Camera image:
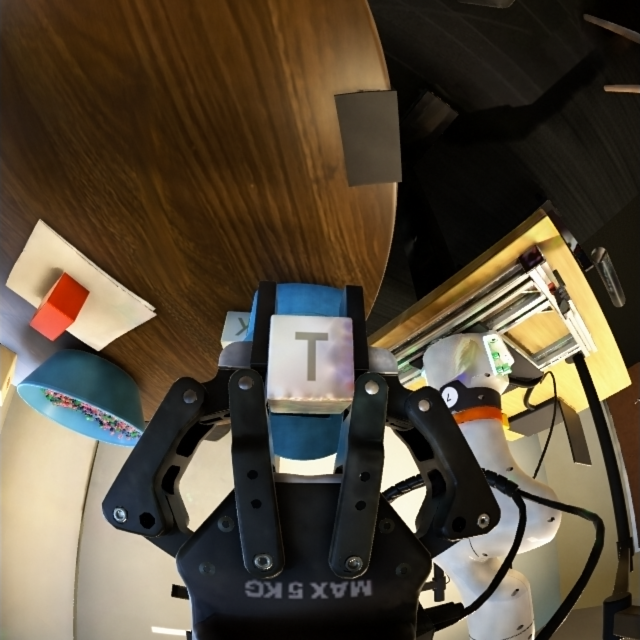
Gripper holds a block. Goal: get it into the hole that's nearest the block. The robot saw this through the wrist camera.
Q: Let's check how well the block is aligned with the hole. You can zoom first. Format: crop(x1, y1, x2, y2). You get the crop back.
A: crop(220, 290, 380, 450)
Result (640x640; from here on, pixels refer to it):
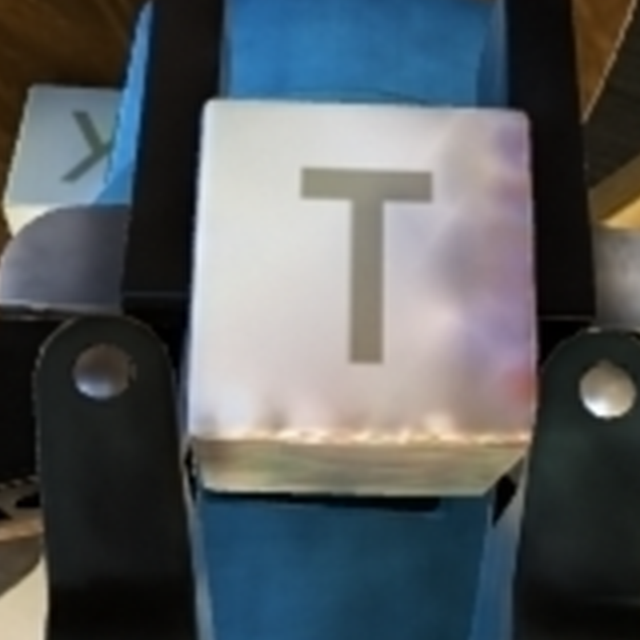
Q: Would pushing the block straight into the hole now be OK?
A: Not yet. Tilt the block's tail end 10.2° toward the bottom of the picture, pivoting on its leading end. Roll it 2.7° clockwise, as seen from its tail end. Shift the block 0.6 mm to the left and 2.2 mm toward the bottom of the picture. Then slide it straight in.
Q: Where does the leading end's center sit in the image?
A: (346, 351)
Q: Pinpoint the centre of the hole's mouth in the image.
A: (334, 381)
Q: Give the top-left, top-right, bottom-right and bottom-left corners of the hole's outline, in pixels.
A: (219, 242), (467, 261), (452, 519), (198, 501)
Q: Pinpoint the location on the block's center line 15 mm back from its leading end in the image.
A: (353, 313)
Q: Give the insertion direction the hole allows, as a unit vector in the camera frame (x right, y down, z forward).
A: [-0.08, 0.24, 0.97]
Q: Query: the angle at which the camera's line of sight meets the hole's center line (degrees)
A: 3.1
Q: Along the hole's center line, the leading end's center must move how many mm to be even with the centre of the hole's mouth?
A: Can't tell exactly from nearly end-on: about 12 to 29 mm. A look from the side would settle it.
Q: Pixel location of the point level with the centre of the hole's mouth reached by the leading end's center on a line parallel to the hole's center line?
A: (339, 363)
